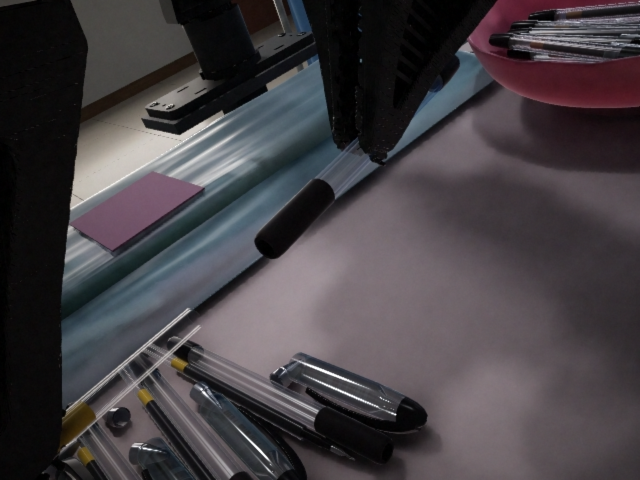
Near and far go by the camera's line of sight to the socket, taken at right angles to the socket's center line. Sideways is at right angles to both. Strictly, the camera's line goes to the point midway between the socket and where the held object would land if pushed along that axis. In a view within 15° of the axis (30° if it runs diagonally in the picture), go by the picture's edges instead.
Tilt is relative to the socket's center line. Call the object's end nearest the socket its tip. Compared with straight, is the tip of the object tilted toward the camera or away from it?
The tip is tilted 10° away from the camera.
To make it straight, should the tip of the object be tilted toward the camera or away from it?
The tip should be tilted 10° toward the camera.
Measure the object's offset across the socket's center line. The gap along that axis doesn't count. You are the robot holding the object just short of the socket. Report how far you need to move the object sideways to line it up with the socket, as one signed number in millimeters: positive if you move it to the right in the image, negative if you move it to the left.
+1.5 mm
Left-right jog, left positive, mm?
-1.5 mm
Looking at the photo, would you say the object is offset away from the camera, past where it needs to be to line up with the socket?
No
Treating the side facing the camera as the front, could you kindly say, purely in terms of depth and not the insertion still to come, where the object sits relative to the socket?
In front of it
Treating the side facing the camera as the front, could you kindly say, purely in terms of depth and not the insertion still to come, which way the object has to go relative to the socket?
Toward the back
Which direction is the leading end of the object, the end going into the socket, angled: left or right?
right
